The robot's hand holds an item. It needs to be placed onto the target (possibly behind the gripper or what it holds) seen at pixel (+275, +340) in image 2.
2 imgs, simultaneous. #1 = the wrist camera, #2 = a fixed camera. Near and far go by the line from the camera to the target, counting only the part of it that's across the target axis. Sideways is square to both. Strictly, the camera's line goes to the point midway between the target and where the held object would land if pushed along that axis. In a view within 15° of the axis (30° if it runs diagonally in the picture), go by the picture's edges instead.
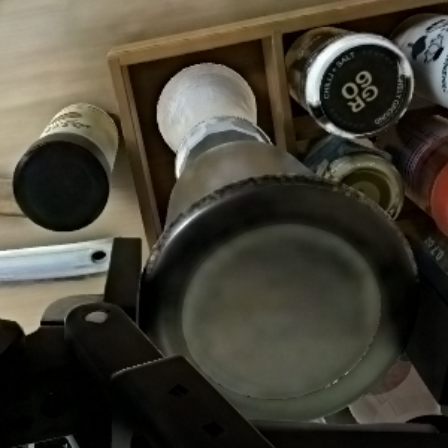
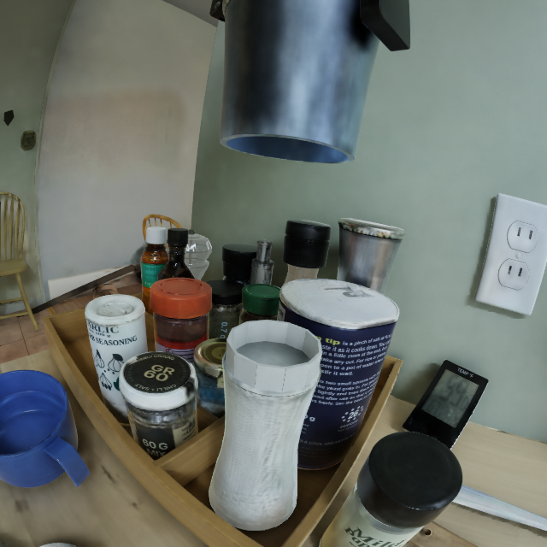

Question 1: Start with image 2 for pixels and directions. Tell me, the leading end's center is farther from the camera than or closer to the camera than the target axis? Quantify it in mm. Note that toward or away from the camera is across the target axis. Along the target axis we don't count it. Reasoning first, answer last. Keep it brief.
Image 2: leading end at x=287, y=150, target at x=275, y=340
Image 1: leading end at x=243, y=213, target at x=228, y=174
Let g be the gap along the axis, d the offset away from image 2's camera, and s the offset to the right in image 2
s ≈ -4.6 mm
In image 2 it looks 64.3 mm out along the axis: 0.87 g + 0.49 d + 0.01 s = 64.3
In image 1 it looks 13.1 mm out along the axis: 0.31 g + 0.88 d + 0.36 s = 13.1
Solving: g = 80.5 mm, d = -11.6 mm
Final answer: 11.6 mm closer
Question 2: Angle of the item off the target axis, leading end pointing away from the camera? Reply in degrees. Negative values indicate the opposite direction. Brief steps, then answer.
If it were straight, the item would be seen about 99° from end-on
It's seen about 100° from end-on
Its back end leans 100 - 99 = 1° farther from the camera, so its leading end points closer to the camera
Final answer: -1
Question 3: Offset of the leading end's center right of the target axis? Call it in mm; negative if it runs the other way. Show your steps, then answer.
Leading end at x=287, y=150, target at x=275, y=340
Gap along the axis ≈ 80.2 mm
Pushed straight on, it lands at x=263, y=352
Its miss has a component of 10.5 px left
Scale that way ≈ 2.28 px/mm
Offset = 10.5 / 2.28 = 4.6 mm
Final answer: -4.6
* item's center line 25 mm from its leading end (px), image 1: x=255, y=245
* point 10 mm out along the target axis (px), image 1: x=231, y=181
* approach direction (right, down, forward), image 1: [-0.01, -0.30, 0.95]
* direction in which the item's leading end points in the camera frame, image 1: [-0.02, -0.32, 0.95]
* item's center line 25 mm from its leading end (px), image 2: x=295, y=87
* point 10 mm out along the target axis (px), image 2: x=277, y=321
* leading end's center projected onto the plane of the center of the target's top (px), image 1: x=220, y=149
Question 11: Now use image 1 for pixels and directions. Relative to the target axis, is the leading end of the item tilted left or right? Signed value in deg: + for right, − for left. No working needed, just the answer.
0
